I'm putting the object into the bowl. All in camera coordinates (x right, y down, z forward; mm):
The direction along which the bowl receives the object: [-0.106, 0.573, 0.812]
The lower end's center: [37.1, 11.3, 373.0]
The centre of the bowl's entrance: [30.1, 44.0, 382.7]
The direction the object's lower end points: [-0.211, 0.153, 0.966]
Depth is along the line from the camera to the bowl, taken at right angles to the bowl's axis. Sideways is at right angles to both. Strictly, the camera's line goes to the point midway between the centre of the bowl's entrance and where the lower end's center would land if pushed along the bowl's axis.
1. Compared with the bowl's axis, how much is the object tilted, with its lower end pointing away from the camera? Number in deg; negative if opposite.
22.5
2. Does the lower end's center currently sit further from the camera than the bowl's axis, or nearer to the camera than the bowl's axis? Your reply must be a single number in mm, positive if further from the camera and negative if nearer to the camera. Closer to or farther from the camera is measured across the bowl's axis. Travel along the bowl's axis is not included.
21
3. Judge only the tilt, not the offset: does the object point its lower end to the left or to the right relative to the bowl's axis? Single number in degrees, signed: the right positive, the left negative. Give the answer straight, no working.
-14.6
